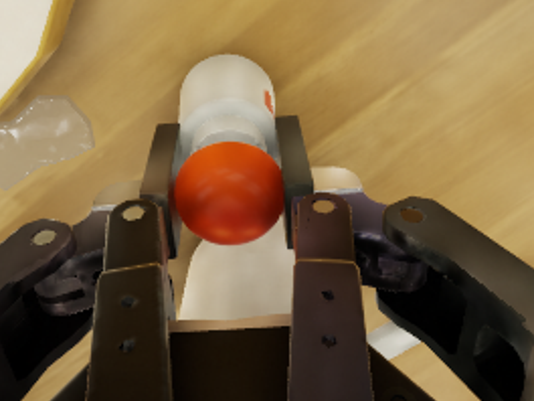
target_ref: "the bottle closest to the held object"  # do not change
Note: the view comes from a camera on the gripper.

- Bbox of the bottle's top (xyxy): [190, 129, 268, 198]
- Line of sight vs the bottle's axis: 29°
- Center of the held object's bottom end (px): (230, 187)

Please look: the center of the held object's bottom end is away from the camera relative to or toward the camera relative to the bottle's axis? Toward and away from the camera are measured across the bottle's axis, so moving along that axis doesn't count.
Away

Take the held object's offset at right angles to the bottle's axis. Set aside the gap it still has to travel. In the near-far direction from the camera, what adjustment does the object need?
Move it nearer the camera.
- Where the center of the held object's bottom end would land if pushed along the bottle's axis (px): (229, 175)

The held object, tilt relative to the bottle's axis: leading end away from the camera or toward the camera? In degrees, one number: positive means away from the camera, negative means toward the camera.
-3
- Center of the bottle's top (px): (229, 165)
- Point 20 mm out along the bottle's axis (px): (230, 204)
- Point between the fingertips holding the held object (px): (230, 151)
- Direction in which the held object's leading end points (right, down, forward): [-0.02, -0.46, 0.89]
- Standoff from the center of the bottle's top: 6.7 mm
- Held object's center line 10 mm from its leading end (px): (230, 210)
